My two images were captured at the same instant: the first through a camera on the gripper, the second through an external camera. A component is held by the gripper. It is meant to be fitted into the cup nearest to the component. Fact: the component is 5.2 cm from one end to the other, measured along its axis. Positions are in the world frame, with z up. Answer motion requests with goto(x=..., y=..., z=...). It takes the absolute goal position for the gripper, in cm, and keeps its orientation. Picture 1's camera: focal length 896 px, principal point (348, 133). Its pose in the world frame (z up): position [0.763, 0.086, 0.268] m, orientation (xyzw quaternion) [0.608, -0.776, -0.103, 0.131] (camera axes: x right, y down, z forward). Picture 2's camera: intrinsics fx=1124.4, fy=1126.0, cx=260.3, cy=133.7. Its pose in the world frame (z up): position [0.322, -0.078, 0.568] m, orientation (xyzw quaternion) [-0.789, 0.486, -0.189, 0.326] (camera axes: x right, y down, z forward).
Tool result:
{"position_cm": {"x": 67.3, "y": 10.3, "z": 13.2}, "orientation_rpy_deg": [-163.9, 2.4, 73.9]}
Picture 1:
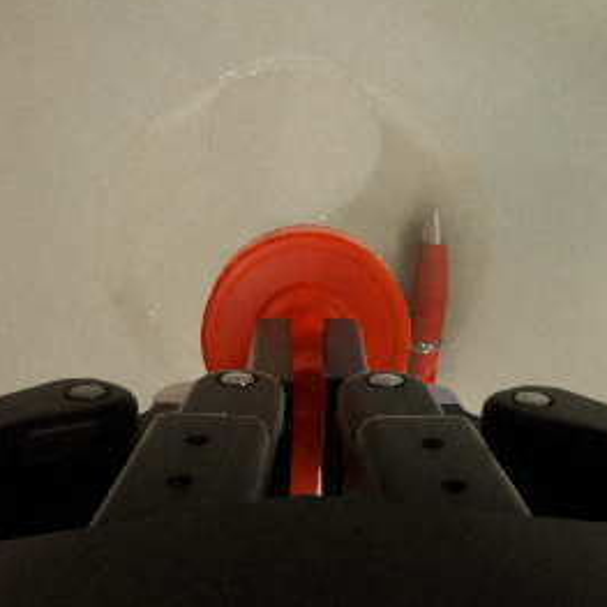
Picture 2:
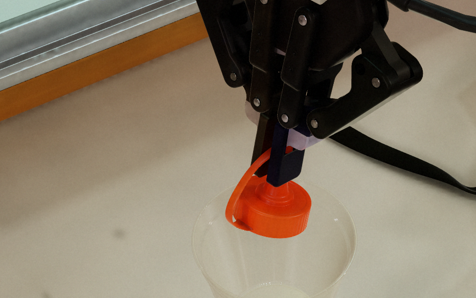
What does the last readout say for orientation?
[-163.9, 2.4, 73.9]
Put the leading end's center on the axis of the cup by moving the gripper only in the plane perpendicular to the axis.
goto(x=67.9, y=10.3, z=13.2)
